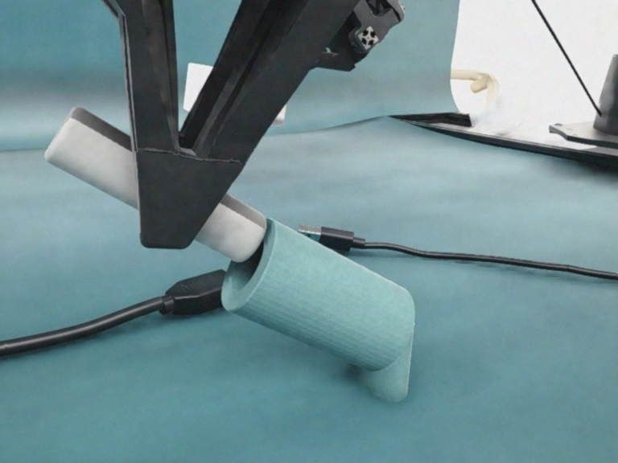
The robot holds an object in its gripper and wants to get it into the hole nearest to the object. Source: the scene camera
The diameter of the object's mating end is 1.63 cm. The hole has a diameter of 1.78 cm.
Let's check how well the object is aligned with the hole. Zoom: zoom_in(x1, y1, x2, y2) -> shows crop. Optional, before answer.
zoom_in(60, 70, 380, 390)
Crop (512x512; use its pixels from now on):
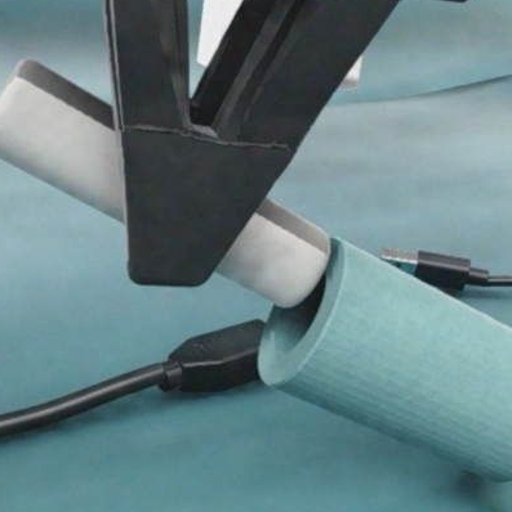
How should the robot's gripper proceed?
Swing the object's tail end 3 deg toward the bottom of the picture, pivoting on its leading end. Move the object 6.7 mm toward the bottom of the picture and 1.1 mm toward the viewer. Then push it straight in.
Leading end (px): [308, 272]
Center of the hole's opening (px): [299, 309]
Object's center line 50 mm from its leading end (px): [51, 127]
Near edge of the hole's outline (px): [315, 317]
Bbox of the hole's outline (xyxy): [274, 266, 326, 353]
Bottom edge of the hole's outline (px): [277, 353]
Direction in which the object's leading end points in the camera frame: [0.77, 0.46, 0.44]
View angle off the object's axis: 69 deg
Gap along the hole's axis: 1.3 mm
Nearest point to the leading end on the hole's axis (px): [293, 306]
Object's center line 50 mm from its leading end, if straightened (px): [43, 140]
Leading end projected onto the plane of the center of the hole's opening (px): [314, 275]
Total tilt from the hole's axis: 3 deg
